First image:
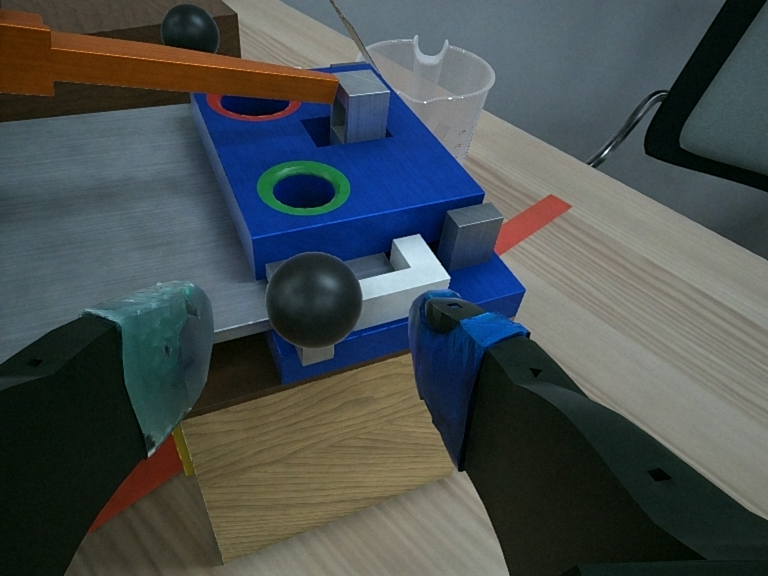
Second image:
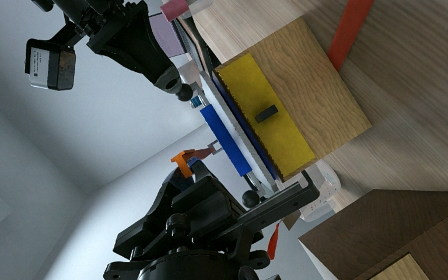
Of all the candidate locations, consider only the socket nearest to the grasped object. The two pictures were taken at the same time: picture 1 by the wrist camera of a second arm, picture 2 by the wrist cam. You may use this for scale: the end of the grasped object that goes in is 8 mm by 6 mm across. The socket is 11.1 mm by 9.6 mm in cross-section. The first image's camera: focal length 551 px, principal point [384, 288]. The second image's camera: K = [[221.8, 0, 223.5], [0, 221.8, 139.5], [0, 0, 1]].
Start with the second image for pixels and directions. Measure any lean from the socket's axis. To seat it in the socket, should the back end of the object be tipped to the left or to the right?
right
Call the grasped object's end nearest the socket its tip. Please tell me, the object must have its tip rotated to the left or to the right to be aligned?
To the left.
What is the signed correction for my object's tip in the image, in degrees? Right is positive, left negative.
-15°
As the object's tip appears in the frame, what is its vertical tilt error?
Tip tilted up
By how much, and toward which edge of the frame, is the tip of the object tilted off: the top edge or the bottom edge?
3° toward the top edge
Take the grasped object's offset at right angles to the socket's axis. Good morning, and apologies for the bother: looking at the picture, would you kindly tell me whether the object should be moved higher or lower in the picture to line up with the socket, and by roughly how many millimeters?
Higher, by 6.2 mm
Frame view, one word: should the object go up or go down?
up
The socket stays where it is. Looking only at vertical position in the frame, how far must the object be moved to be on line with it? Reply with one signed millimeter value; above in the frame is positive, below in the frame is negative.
+6.2 mm
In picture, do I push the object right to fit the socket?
Yes
